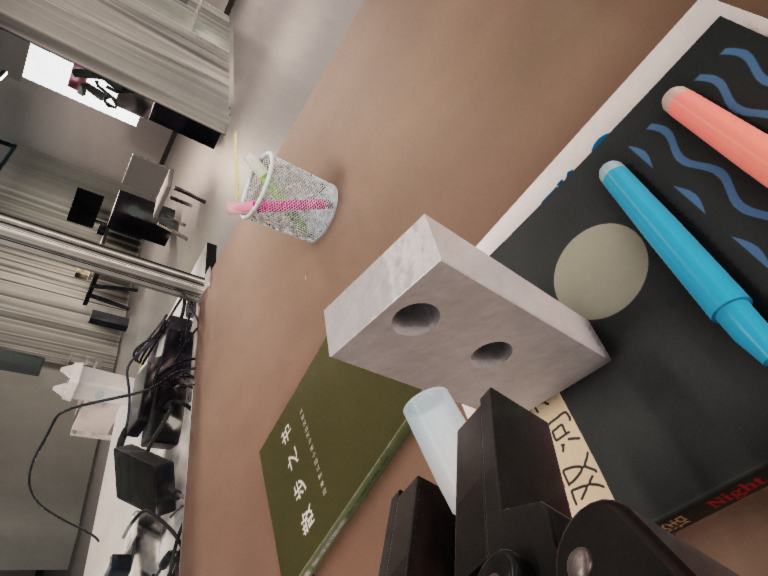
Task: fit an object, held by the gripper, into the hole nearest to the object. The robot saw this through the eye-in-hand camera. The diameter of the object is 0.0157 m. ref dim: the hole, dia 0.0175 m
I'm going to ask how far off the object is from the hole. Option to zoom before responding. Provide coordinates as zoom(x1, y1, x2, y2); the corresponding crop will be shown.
zoom(260, 240, 490, 470)
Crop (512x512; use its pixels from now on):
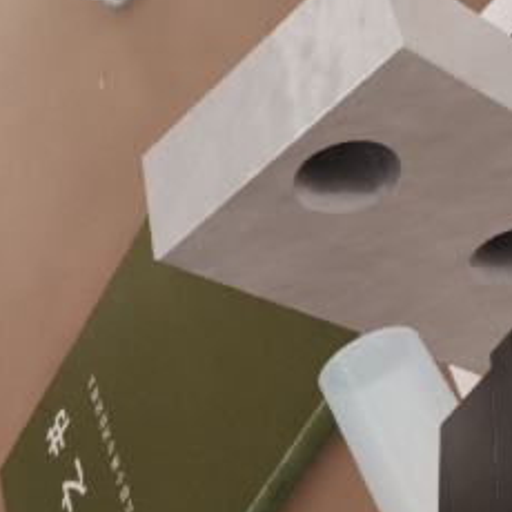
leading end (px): [369, 361]
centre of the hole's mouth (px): [346, 178]
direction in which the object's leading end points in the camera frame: [-0.39, -0.68, 0.63]
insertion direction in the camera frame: [-0.17, -0.71, 0.68]
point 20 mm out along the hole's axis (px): [376, 282]
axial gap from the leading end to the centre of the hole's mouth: 31.7 mm
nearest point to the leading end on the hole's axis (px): [396, 352]
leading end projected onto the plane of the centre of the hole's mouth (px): [323, 186]
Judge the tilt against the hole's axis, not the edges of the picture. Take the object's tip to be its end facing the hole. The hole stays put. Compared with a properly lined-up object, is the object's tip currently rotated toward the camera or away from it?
The tip is rotated 3° toward the camera.
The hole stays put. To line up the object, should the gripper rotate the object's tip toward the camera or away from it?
Rotate the tip 3° away from the camera.
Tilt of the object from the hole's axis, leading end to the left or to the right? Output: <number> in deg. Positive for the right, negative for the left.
-12
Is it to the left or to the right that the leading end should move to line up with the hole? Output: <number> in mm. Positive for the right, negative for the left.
3.9
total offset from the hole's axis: 4.0 mm
